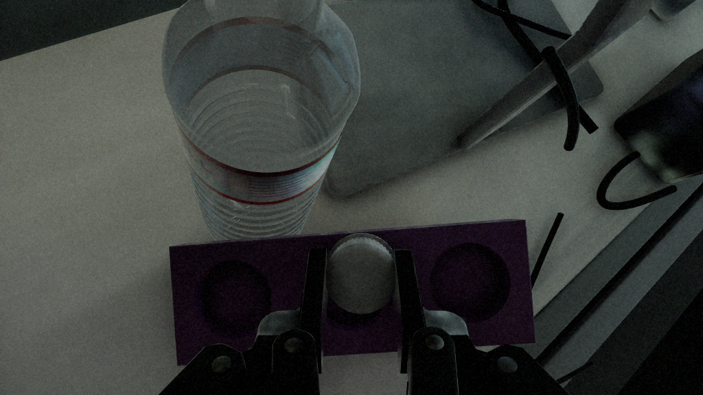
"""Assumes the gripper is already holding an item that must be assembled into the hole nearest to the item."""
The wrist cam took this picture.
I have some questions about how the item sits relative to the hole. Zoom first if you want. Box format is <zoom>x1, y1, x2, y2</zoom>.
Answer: <zoom>230, 140, 470, 380</zoom>
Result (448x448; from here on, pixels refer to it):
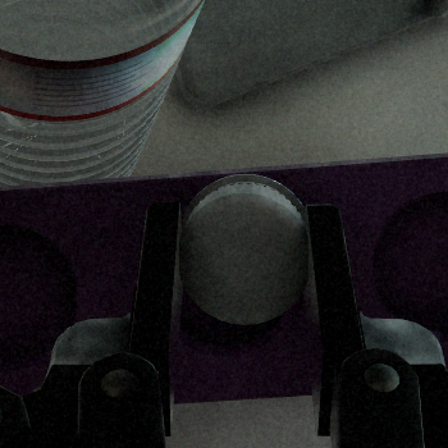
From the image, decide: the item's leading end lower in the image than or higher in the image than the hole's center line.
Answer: higher
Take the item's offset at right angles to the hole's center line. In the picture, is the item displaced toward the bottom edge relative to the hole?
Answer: No
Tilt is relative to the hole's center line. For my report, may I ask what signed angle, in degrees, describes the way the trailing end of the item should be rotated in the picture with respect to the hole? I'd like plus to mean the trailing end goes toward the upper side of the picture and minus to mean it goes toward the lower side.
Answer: +6°
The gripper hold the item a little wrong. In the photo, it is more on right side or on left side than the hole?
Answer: Right side
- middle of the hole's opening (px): [223, 282]
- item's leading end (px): [245, 239]
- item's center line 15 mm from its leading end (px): [244, 258]
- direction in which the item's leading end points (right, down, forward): [0.04, -0.10, 0.99]
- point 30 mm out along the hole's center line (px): [217, 311]
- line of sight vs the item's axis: 14 degrees
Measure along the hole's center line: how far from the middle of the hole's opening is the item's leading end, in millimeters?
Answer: Unclear when looking along the axis: probably 6 to 27 mm. A side view would settle it.
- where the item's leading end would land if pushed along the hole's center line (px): [247, 230]
